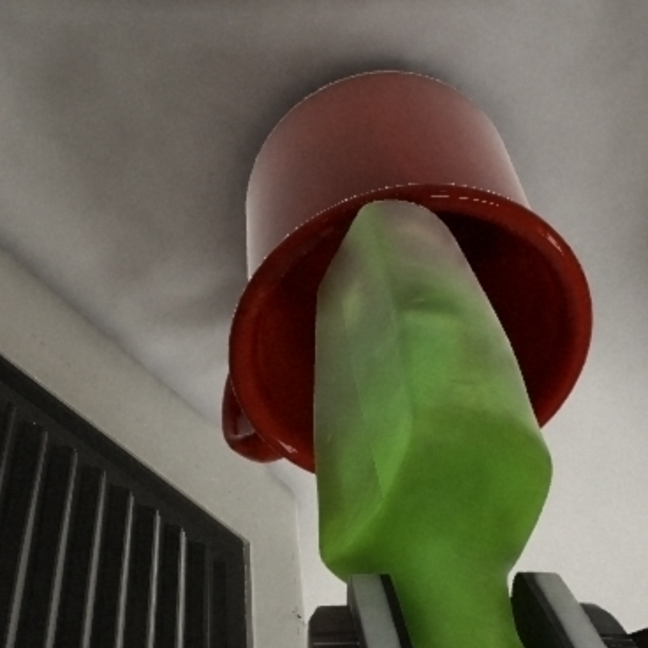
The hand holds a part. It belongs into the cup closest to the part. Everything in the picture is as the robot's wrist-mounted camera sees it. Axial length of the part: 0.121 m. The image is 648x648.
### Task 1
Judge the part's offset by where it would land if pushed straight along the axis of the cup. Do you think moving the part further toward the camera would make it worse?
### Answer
Yes
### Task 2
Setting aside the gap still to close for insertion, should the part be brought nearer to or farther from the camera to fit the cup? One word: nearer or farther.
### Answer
farther
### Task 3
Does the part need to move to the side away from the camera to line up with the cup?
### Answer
Yes
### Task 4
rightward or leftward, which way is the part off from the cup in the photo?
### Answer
leftward
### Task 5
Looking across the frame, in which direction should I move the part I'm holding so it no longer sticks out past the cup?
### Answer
To the right.
